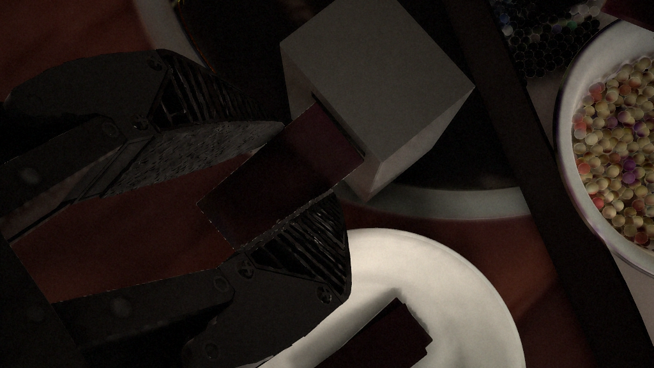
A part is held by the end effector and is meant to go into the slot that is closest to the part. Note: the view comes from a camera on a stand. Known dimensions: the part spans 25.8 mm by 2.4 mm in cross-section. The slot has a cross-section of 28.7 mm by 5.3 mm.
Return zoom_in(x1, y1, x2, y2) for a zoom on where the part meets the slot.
zoom_in(110, 0, 410, 300)
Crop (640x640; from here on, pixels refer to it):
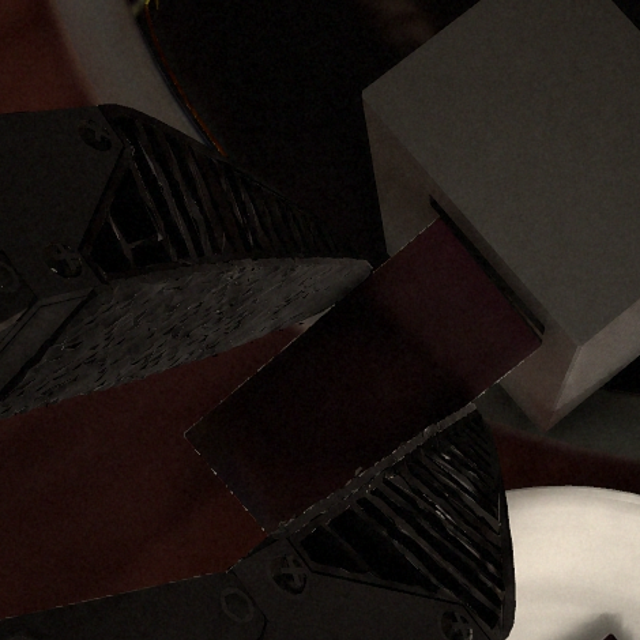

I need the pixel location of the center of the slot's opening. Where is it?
(486, 264)

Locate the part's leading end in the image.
(493, 279)

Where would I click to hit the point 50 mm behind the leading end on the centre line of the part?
(258, 471)

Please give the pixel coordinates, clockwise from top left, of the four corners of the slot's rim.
(429, 193), (545, 327), (543, 335), (429, 204)

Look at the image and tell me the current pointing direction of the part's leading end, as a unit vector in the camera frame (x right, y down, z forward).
[0.77, -0.61, -0.19]

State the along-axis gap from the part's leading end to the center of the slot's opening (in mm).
1.7 mm

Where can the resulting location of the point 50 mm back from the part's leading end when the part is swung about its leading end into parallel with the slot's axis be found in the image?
(240, 482)

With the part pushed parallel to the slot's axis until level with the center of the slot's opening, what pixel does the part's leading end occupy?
(501, 272)

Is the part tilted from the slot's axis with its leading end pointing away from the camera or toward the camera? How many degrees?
Toward, 19°

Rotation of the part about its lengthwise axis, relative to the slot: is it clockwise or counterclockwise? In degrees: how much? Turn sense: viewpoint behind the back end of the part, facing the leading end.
Clockwise, 14°

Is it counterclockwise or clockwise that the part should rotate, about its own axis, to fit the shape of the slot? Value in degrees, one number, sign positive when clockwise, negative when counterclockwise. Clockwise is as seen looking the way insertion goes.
-14

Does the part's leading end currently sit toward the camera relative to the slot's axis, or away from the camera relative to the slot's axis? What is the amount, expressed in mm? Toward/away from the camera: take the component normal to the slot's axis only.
Toward, 5.4 mm

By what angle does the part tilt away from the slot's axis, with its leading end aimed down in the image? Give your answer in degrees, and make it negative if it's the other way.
-1

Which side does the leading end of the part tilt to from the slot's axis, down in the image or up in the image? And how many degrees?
Up, 1°

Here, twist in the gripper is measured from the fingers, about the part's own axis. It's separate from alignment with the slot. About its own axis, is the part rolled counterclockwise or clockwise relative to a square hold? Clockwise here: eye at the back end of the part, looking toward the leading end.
Clockwise
